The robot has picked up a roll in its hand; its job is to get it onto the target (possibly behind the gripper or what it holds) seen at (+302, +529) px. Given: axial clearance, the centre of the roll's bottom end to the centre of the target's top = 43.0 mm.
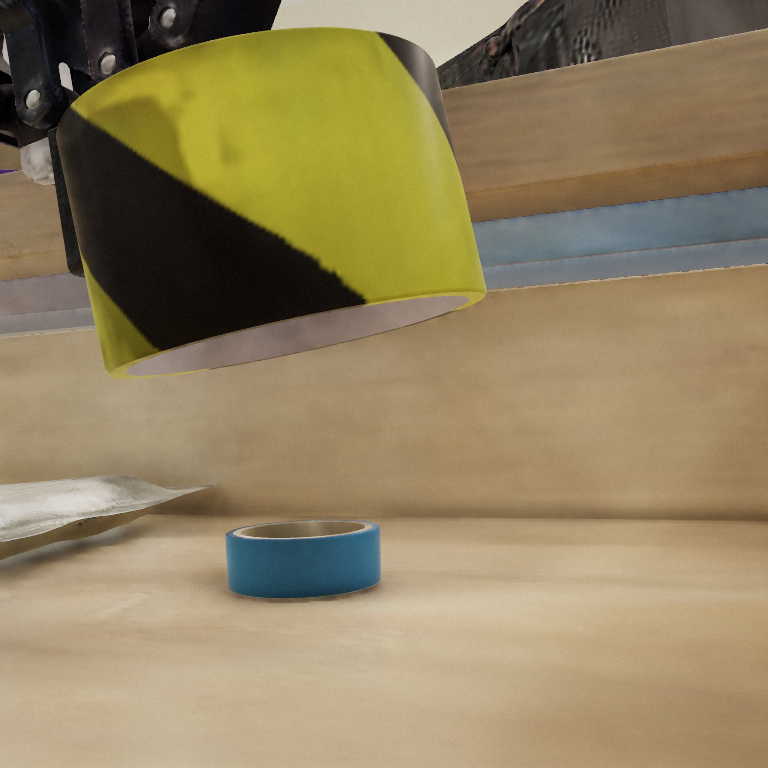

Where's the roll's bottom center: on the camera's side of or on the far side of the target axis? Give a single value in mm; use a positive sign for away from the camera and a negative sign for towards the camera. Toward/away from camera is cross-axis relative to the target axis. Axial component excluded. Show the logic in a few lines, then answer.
Bottom at [300, 338], target at [302, 529]
Gap along the axis ≈ 43.0 mm
Pushed straight on, it lands at [307, 528]
Its miss has a component of 0.7 px away from the camera
Scale that way ≈ 0.55 px/mm
Offset = 0.7 / 0.55 = 1.3 mm
Answer: +1.3
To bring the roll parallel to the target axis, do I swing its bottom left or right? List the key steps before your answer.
Bottom at [300, 338]
50 mm back along its center line: [254, 124]
If it were straight, that would be at [292, 120]
The difference has a component of 39.0 px left
At about 4.4 px/mm, that's 39.0 / 4.4 = 8.9 mm
Its upper end leans asin(8.9 / 50) = 10° that way, so its bottom points right
Answer: Left
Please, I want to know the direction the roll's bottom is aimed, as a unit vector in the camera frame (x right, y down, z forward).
[0.22, 0.98, -0.02]
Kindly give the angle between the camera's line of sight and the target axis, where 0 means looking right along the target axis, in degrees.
83°
